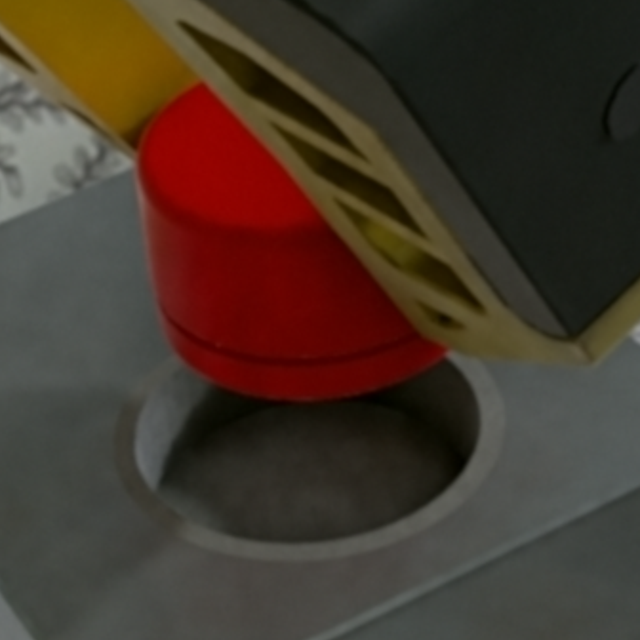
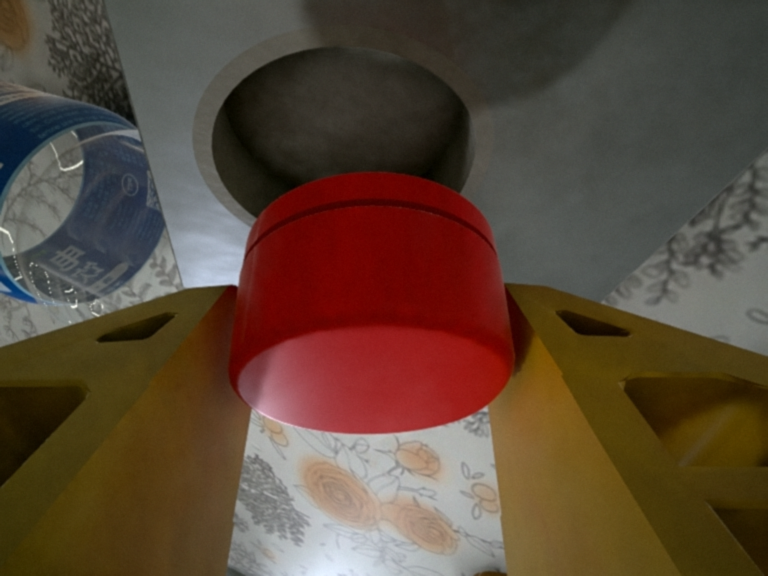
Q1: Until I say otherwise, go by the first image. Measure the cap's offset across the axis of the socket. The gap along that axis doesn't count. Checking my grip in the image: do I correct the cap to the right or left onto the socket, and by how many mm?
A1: Left, 2 mm

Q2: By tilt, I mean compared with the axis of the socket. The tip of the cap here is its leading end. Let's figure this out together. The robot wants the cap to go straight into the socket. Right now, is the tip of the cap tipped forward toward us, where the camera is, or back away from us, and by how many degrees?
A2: Back away from us, 2 degrees.

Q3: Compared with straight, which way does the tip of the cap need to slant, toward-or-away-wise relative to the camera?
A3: Toward the camera

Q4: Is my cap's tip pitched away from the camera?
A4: Yes.

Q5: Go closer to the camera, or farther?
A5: Closer.
